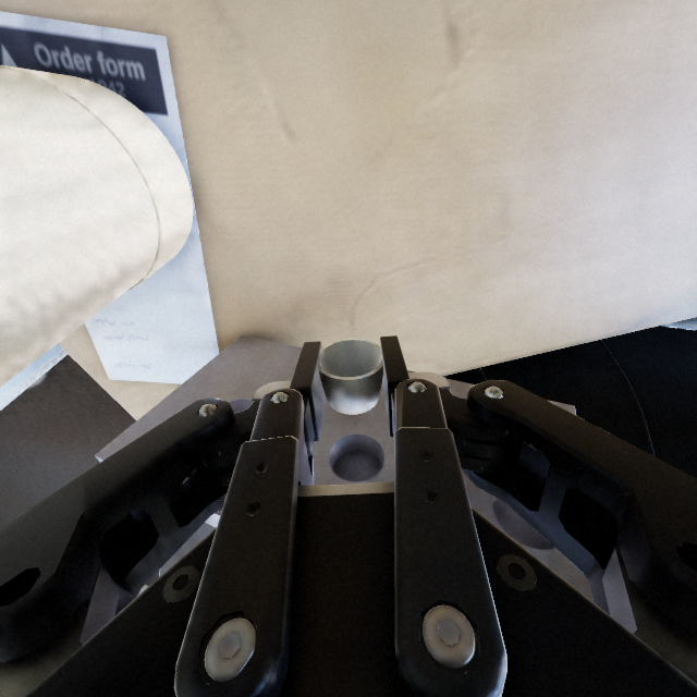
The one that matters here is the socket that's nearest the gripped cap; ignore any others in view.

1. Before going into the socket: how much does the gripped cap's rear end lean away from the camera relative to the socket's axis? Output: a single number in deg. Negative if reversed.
+1.2
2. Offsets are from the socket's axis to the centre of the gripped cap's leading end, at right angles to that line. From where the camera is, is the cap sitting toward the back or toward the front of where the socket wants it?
back
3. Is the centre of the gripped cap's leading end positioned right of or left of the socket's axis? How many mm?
Right, 0.6 mm
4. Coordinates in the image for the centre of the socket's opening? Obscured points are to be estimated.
(356, 456)
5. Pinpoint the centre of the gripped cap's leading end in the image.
(353, 396)
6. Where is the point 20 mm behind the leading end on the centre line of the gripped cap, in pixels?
(350, 357)
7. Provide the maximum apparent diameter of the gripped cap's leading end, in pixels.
53 px
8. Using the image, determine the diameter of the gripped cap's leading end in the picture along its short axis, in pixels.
36 px
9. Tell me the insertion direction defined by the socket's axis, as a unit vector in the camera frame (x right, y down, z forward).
[0.06, 0.81, 0.58]
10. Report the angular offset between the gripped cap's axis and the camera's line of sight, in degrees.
47.2°
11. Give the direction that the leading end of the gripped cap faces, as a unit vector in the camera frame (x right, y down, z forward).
[0.06, 0.82, 0.56]
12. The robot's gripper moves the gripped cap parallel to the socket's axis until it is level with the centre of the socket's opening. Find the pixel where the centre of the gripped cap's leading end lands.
(357, 446)
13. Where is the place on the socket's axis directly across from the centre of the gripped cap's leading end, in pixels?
(352, 406)
